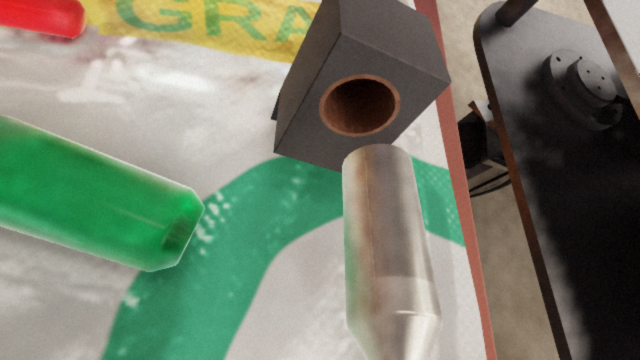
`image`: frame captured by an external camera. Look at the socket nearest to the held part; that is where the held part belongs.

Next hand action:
Shift the held part 2.8 mm left. Then push it straight in.
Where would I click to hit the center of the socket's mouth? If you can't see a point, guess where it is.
(359, 108)
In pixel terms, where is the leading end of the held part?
(376, 166)
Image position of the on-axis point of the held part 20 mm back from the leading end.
(385, 241)
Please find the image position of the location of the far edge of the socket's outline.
(362, 133)
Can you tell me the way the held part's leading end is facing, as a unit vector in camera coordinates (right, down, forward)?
[0.01, -0.80, 0.60]
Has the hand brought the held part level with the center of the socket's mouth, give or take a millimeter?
no
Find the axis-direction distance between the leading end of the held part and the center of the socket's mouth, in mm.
21.8
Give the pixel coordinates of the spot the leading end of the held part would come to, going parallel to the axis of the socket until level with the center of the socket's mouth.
(368, 104)
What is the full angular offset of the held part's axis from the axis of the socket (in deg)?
2
